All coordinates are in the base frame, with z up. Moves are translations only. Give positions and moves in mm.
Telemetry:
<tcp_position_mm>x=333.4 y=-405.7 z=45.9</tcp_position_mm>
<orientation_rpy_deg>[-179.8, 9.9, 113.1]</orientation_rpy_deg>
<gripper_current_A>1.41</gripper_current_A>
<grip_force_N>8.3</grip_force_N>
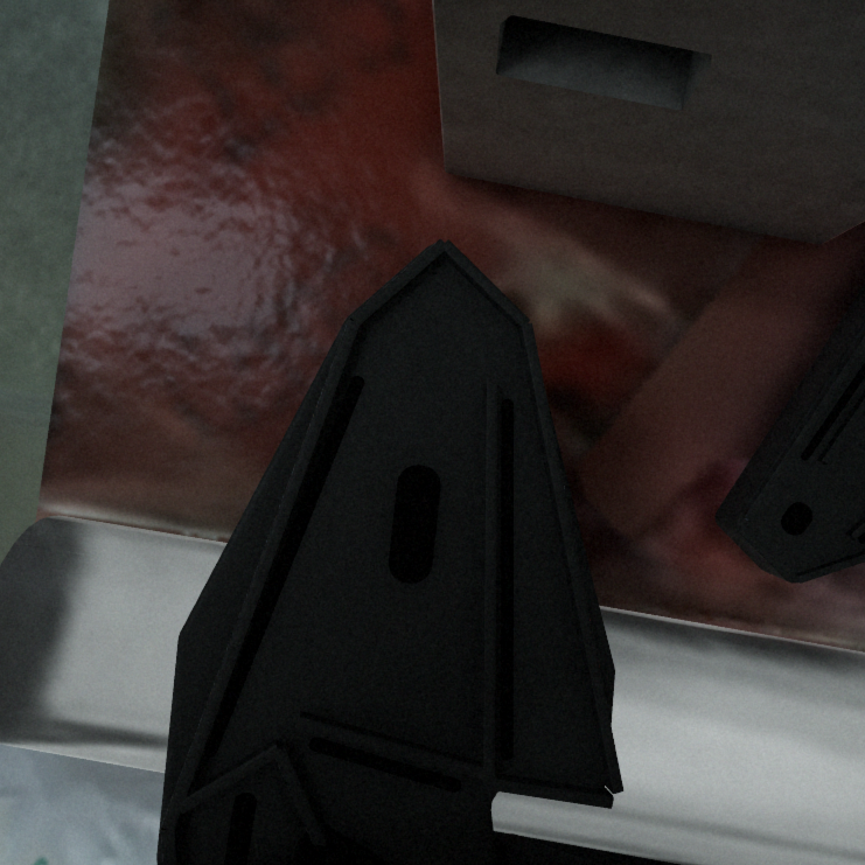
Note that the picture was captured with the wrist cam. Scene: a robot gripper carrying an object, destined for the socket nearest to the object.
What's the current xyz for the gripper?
x=333.4 y=-405.7 z=45.9
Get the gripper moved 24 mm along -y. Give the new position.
x=333.4 y=-429.7 z=45.9
